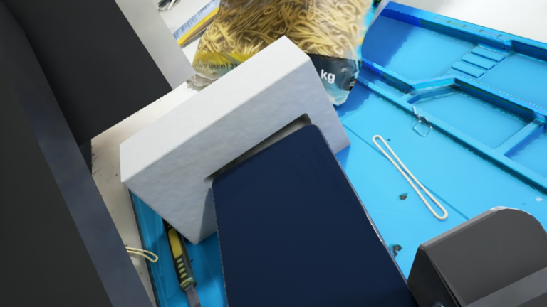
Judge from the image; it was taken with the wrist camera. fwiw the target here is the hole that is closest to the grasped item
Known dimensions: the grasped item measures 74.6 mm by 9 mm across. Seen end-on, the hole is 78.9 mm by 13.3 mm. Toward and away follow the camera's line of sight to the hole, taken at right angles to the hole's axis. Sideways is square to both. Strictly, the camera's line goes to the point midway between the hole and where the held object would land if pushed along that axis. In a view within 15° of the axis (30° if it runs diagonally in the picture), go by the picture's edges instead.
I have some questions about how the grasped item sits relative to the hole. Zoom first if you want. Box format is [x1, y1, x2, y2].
[120, 0, 420, 300]
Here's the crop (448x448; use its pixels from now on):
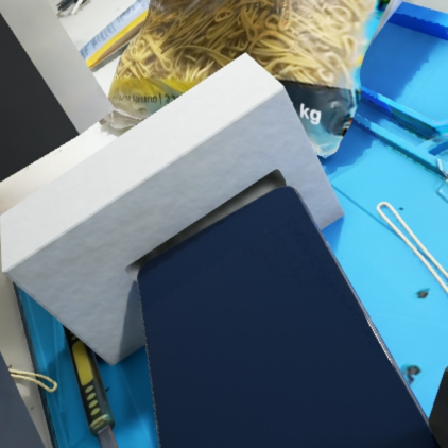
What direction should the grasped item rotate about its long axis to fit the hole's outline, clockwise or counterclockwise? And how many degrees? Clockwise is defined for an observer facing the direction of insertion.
Clockwise, 0.5 deg
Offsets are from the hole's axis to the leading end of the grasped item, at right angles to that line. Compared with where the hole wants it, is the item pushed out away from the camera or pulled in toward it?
Pulled in
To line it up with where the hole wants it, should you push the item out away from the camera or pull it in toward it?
Push out
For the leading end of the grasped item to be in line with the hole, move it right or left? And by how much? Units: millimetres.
Left, 2.7 mm
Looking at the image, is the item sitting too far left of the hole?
No
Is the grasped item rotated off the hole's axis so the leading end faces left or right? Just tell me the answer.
Right
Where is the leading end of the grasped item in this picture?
(215, 229)
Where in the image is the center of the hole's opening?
(207, 228)
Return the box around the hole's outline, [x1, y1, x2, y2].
[124, 172, 286, 281]
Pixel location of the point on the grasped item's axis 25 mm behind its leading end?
(228, 268)
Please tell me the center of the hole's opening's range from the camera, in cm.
25.1 cm
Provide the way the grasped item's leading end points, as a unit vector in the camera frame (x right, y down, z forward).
[-0.21, -0.59, 0.78]
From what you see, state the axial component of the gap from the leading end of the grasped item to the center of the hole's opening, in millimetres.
10.1 mm
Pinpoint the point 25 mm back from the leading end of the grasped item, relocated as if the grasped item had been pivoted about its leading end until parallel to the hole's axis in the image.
(235, 265)
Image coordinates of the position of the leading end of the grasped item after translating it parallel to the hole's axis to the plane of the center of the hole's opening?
(208, 216)
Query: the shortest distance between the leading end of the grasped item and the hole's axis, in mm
6.0 mm
